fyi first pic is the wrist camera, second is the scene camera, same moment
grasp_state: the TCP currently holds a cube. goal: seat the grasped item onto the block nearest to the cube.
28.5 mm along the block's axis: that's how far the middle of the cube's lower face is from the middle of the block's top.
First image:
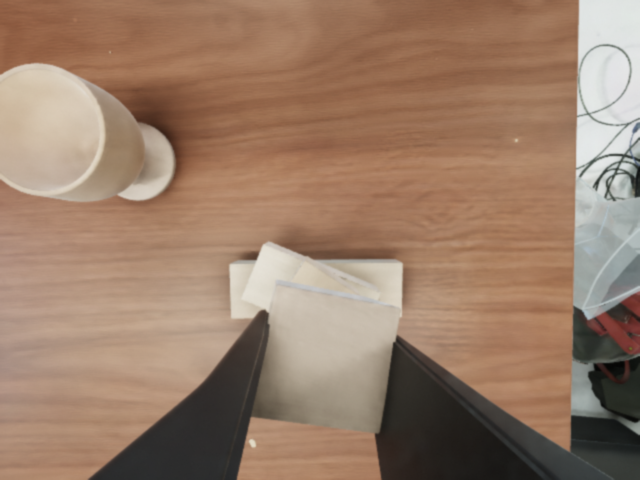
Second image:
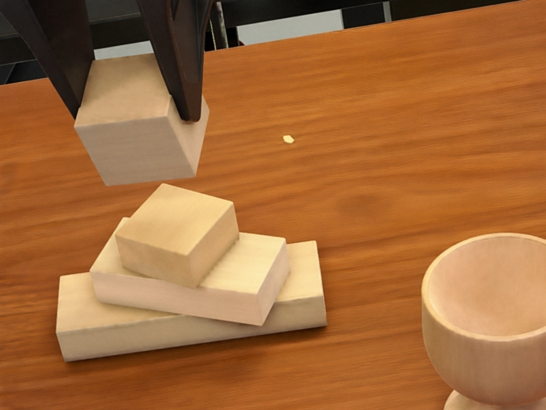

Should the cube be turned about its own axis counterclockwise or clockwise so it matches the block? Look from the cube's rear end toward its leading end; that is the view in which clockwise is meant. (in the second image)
clockwise
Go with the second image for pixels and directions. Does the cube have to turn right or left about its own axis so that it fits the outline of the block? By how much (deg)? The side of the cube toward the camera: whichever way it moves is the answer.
21° left
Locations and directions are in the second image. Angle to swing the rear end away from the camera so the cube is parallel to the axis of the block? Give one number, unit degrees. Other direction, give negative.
7
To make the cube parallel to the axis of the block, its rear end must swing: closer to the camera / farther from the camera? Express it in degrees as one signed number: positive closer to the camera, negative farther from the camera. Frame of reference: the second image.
-7
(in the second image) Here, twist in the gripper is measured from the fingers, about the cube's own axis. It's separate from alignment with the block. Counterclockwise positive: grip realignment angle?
+2°
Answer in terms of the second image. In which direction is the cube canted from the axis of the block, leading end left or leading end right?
right
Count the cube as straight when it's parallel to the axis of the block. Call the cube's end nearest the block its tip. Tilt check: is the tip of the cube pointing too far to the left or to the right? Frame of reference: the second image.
right
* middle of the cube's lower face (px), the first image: (312, 332)
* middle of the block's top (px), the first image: (314, 307)
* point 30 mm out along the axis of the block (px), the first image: (312, 336)
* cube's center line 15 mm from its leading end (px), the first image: (319, 345)
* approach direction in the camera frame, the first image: [0.00, -0.07, 1.00]
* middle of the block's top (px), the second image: (173, 217)
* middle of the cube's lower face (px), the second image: (158, 148)
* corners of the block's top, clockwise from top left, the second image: (162, 181), (234, 200), (186, 255), (112, 234)
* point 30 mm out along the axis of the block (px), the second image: (157, 143)
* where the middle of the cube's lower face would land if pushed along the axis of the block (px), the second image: (174, 218)
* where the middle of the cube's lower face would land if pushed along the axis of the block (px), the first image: (314, 306)
